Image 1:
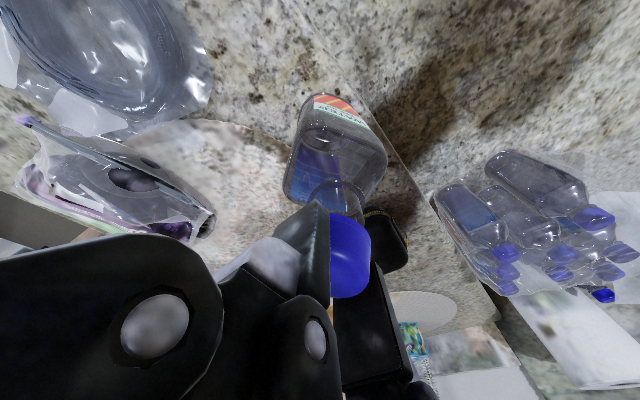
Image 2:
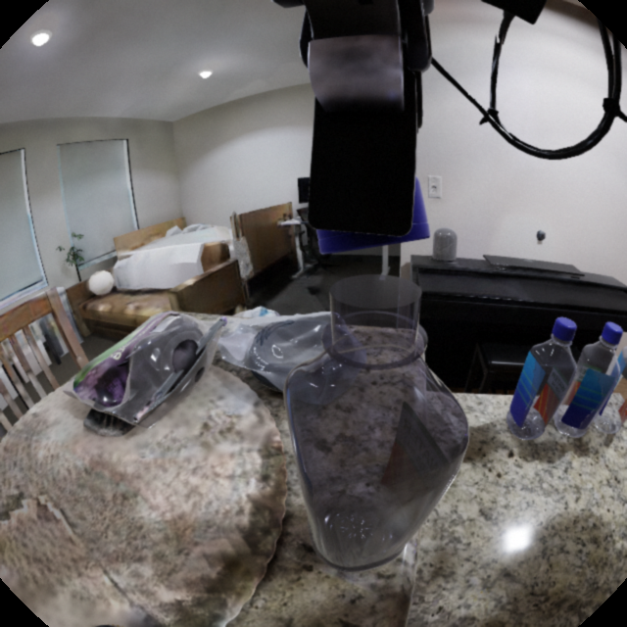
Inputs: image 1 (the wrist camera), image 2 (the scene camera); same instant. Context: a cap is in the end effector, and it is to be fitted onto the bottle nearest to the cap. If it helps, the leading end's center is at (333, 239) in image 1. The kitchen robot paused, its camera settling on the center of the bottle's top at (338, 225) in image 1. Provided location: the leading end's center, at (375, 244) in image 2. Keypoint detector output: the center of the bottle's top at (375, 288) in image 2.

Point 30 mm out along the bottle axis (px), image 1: (345, 286)
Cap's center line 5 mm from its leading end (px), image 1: (331, 249)
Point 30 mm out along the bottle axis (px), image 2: (373, 176)
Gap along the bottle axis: 11.4 mm
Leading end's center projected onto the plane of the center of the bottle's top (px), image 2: (375, 283)
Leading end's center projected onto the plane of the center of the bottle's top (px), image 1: (332, 220)
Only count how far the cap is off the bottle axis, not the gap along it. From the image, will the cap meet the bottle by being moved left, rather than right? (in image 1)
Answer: No
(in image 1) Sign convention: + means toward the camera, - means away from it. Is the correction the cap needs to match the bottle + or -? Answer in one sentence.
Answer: The correction is -.
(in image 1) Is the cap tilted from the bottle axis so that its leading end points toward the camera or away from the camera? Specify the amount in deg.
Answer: Away, 2°
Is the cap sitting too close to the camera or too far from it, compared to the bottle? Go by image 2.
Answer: Too far
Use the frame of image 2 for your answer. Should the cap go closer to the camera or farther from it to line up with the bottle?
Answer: Closer
